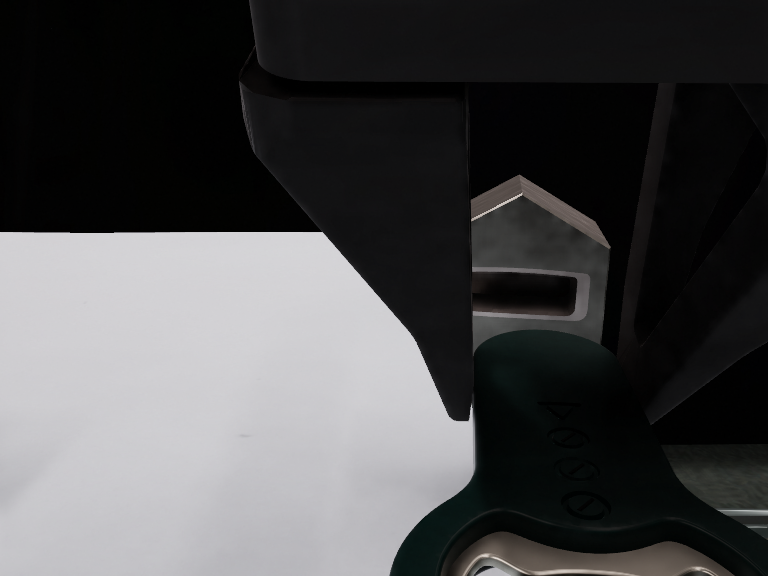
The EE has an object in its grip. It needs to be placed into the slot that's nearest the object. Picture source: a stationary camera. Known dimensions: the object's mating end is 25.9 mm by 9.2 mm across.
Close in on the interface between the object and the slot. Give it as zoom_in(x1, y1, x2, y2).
zoom_in(368, 176, 768, 576)
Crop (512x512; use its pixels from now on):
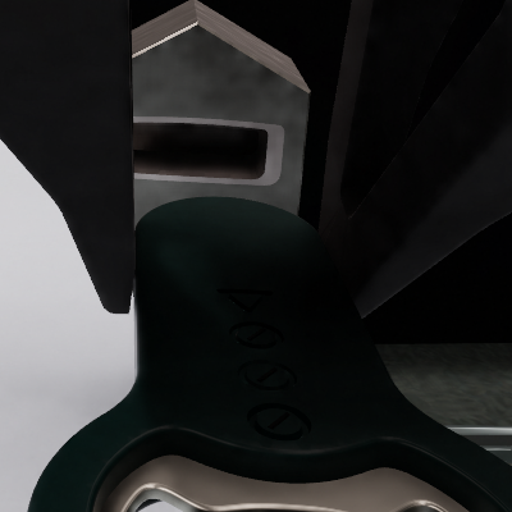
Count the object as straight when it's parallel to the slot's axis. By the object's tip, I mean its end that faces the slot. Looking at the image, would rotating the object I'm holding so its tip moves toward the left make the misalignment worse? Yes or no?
Yes
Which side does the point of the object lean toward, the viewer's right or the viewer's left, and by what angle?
The viewer's left, 2°
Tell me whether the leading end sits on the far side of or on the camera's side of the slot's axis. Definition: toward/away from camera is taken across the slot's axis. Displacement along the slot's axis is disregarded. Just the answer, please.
Far side
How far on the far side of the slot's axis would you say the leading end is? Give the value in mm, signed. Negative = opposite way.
5
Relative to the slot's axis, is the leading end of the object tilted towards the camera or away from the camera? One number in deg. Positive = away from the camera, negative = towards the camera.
-2
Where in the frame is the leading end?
(217, 221)
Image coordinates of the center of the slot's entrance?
(189, 150)
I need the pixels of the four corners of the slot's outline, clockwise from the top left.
(115, 119), (268, 126), (264, 180), (113, 172)
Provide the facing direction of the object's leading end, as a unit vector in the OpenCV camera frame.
[0.11, -0.32, 0.94]
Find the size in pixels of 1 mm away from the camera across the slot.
5.4
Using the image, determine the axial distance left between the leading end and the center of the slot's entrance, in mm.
24 mm
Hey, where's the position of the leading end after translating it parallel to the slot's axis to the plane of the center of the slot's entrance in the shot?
(211, 172)
